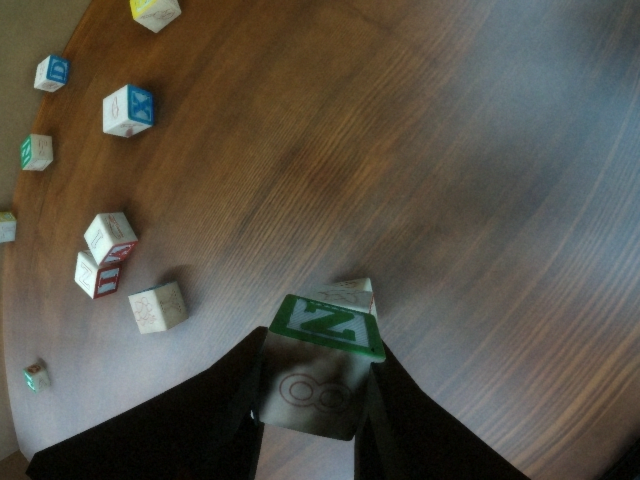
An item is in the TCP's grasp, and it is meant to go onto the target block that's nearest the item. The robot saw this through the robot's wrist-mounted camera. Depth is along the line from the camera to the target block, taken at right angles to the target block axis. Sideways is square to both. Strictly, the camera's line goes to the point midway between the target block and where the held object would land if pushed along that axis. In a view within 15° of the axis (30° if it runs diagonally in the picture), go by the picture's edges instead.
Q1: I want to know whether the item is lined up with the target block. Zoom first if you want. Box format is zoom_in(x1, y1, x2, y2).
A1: zoom_in(220, 220, 440, 440)
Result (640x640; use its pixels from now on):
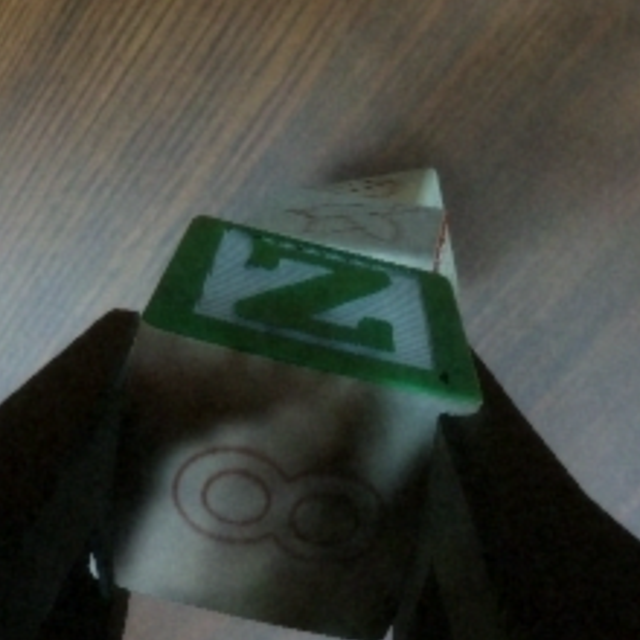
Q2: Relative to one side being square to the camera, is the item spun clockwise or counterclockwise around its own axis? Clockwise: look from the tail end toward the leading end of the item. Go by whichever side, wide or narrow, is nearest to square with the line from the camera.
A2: Clockwise
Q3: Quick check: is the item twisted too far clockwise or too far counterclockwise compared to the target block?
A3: clockwise
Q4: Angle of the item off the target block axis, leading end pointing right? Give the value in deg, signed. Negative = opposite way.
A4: -9
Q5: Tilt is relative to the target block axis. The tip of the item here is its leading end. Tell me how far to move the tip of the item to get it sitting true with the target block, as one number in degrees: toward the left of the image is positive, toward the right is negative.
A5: -9°
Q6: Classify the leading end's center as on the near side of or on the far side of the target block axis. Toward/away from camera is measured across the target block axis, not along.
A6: Near side
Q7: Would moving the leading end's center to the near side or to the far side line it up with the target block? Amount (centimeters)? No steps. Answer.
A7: Far side, 1.0 cm
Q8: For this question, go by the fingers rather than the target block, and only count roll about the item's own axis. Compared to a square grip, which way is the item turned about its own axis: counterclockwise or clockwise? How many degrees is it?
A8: Clockwise, 9 degrees
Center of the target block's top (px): (325, 334)
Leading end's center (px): (292, 357)
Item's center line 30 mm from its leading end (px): (272, 502)
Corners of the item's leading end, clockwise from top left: (195, 210), (450, 274), (379, 484), (146, 427)
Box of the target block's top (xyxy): [223, 229, 438, 431]
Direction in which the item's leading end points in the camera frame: [0.06, -0.14, 0.99]
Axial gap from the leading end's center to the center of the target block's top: 3.2 cm
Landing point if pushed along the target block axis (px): (338, 271)
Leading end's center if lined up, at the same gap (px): (277, 431)
